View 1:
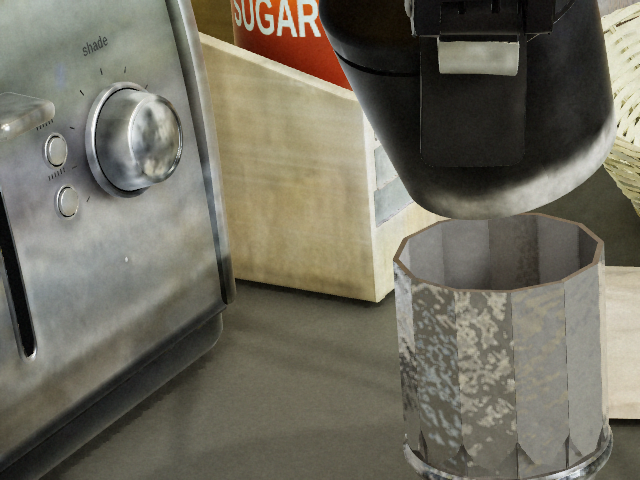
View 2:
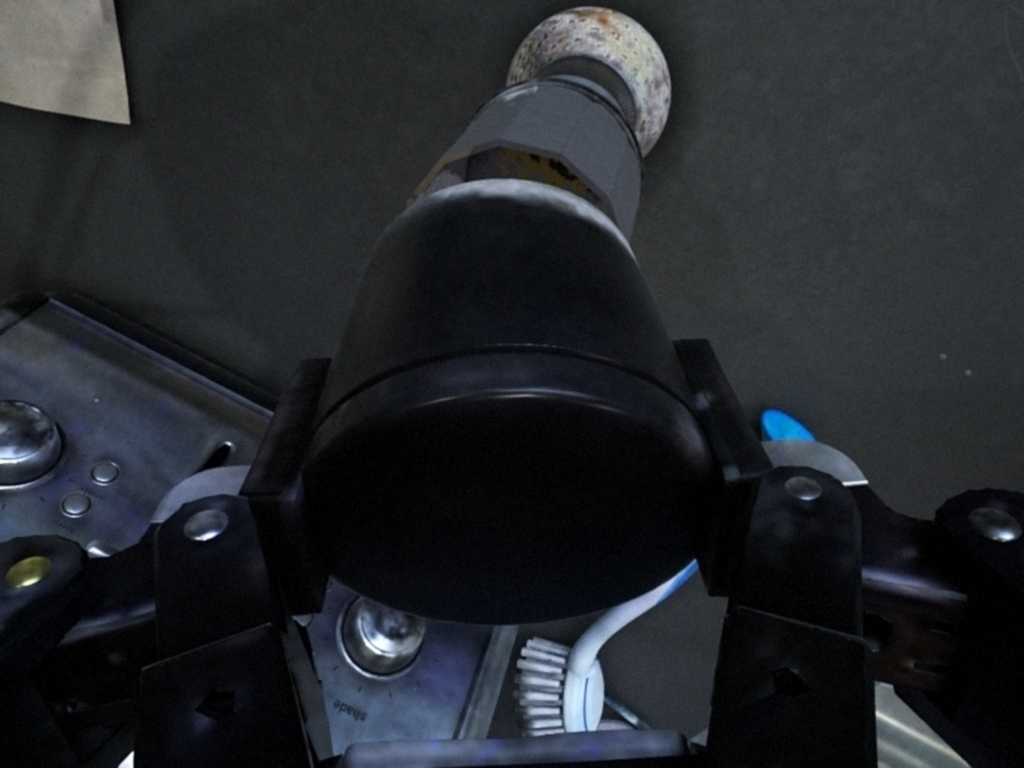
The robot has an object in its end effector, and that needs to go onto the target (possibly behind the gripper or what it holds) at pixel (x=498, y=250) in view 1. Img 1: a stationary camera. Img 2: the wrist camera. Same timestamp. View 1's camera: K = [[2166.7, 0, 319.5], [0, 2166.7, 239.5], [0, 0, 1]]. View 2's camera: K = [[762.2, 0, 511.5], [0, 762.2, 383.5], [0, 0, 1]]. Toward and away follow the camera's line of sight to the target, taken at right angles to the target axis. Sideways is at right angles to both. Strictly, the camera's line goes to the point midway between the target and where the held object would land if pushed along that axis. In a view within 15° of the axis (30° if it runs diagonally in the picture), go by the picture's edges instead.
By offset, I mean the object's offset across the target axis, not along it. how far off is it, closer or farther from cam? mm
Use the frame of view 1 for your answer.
closer, 4 mm

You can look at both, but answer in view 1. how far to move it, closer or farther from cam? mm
farther, 4 mm

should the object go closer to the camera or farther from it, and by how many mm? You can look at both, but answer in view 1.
farther from the camera, 4 mm

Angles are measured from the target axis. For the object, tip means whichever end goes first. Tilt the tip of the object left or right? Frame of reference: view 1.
Left

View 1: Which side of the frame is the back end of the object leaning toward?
Left

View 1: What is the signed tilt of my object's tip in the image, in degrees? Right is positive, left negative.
13°

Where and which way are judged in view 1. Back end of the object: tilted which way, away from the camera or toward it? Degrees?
Toward the camera, 13°

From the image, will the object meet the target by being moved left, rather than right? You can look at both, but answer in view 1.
Yes

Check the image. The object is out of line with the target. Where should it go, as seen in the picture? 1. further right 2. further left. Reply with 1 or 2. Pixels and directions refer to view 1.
2
